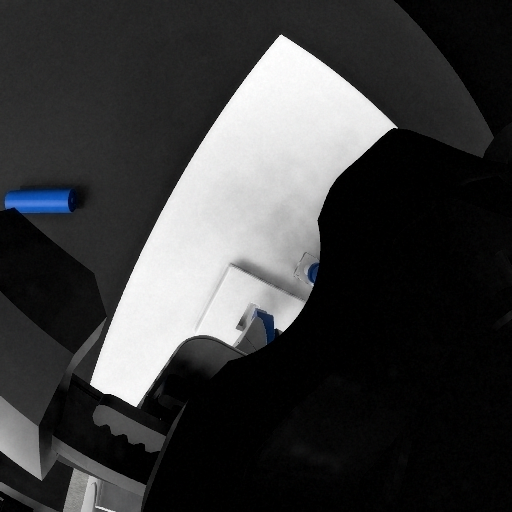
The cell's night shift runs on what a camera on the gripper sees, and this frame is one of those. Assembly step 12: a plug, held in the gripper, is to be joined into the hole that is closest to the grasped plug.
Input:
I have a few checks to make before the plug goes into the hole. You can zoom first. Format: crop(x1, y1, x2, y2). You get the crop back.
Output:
crop(220, 290, 320, 390)
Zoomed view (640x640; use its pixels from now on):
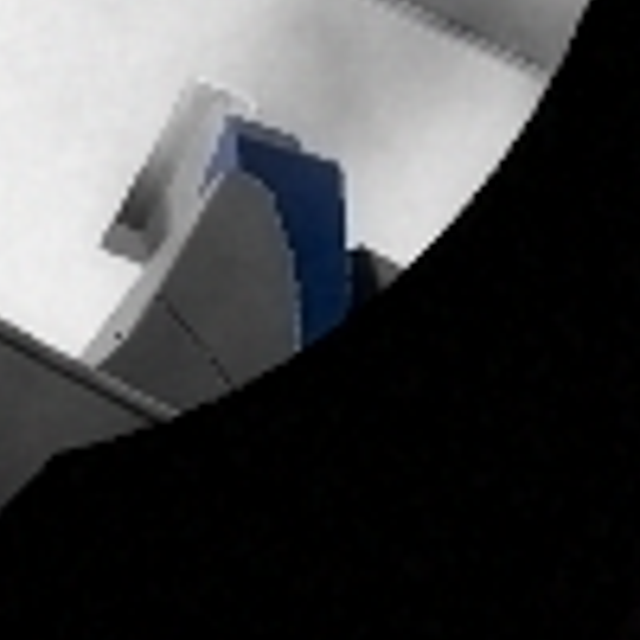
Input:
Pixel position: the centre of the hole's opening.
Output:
(178, 177)
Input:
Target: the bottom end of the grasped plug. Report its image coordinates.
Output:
(227, 216)
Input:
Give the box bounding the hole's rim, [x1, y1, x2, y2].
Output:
[97, 76, 259, 274]
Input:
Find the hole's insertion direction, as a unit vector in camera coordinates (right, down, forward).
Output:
[-0.27, -0.16, 0.95]
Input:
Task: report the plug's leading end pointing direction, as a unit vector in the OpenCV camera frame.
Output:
[-0.14, -0.12, 0.98]
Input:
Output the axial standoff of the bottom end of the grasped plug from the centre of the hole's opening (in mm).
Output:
14.5
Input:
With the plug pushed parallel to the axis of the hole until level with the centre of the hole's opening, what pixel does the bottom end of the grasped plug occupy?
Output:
(187, 158)
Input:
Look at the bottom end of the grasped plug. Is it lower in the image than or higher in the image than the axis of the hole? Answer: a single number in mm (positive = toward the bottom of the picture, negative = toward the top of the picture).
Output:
-1.9
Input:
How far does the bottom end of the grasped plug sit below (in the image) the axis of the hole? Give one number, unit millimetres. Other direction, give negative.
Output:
-1.9
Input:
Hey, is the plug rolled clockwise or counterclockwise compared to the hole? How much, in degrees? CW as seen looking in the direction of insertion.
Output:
9 deg counterclockwise
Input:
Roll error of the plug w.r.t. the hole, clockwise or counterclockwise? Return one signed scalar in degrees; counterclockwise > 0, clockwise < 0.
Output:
9
